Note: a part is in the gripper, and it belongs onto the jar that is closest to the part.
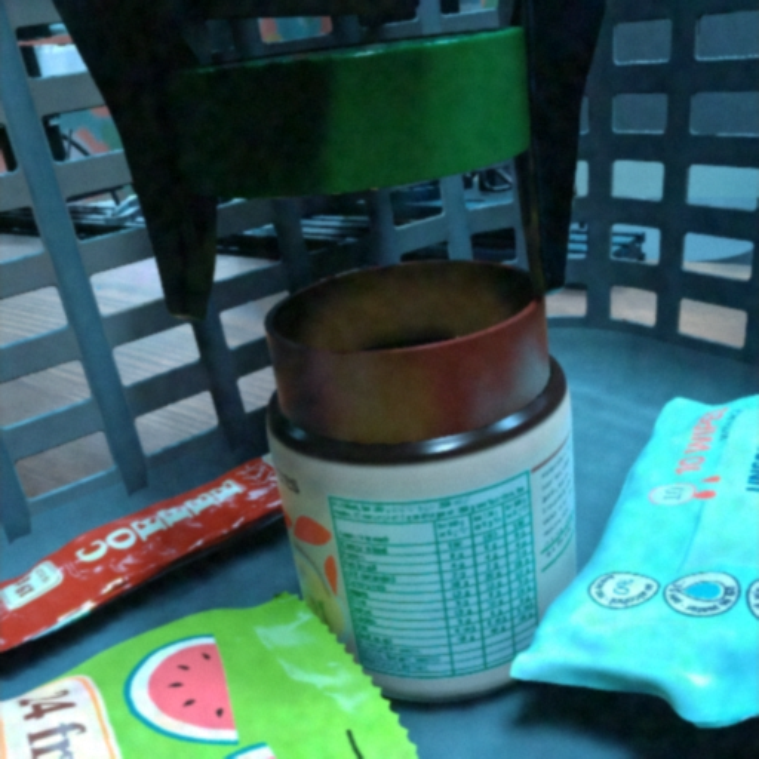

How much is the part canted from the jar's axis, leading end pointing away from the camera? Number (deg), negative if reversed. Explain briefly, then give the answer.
If it were straight, the part would be seen about 82° from end-on
It's seen about 82° from end-on
Its tail end leans 82 - 82 = 0°
So: 0
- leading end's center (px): [356, 160]
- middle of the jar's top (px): [402, 300]
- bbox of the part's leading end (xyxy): [184, 131, 530, 199]
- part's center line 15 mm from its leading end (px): [346, 79]
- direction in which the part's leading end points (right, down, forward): [0.12, 0.91, 0.39]
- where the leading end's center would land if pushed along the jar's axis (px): [377, 305]
